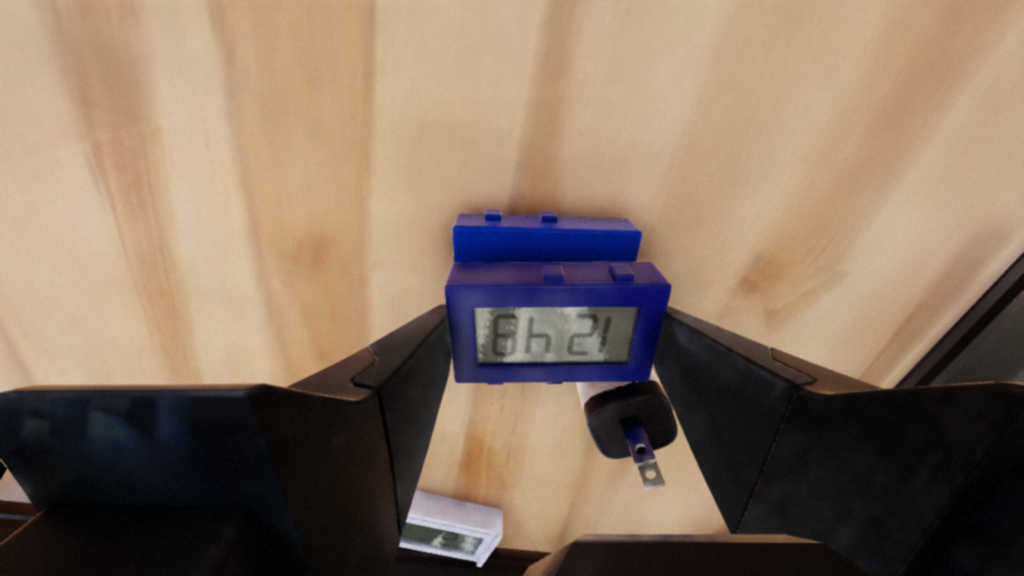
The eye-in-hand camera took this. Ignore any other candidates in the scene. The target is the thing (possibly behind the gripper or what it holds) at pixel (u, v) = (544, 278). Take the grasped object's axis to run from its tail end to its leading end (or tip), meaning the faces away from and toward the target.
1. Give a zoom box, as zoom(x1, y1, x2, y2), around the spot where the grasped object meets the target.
zoom(370, 140, 690, 460)
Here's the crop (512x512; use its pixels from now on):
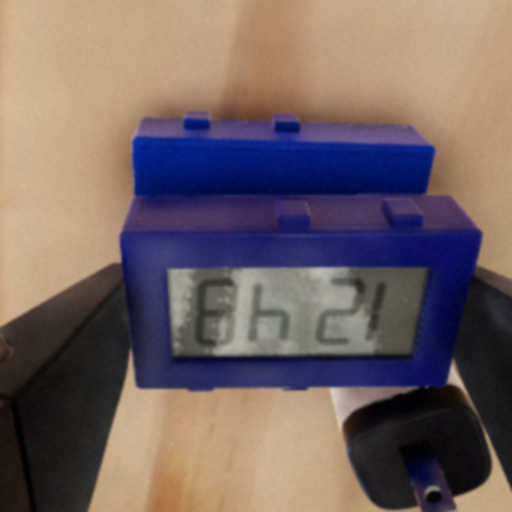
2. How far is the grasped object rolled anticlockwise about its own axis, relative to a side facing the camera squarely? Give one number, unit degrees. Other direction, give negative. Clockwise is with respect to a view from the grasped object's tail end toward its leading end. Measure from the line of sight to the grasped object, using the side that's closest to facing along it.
-12
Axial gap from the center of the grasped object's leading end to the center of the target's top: 8 mm
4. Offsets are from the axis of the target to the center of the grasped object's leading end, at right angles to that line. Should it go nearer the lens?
Yes
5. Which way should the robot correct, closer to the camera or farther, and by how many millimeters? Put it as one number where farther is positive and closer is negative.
-7 mm
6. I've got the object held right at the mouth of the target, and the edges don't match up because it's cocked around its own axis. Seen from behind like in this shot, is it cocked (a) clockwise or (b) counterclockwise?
b
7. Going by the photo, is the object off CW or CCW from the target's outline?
It's off 2° CCW.
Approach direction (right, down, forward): [-0.01, -0.47, 0.88]
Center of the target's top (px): [278, 221]
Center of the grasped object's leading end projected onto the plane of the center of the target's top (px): [283, 250]
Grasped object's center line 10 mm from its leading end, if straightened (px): [293, 300]
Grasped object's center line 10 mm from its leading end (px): [293, 301]
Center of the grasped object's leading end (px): [287, 271]
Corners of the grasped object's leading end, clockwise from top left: [130, 194], [452, 192], [422, 337], [144, 340]
